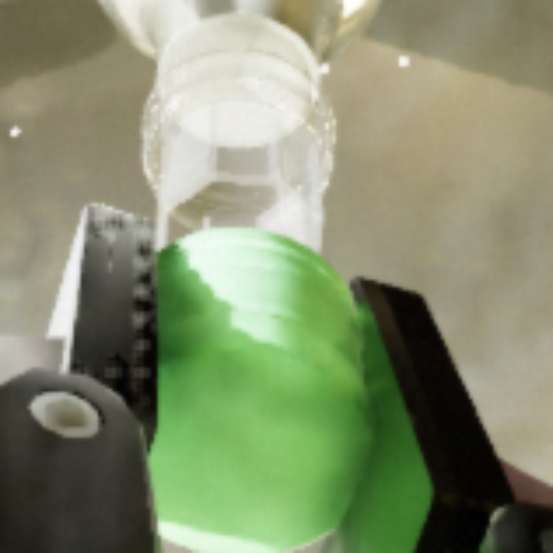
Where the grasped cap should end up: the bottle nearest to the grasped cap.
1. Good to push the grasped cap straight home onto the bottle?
No. Tilt the grasped cap's rear end 4.8° further from the camera, pivoting on its leading end. Then slide it straight on.

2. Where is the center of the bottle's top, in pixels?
(237, 240)

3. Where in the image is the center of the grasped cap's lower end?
(238, 325)
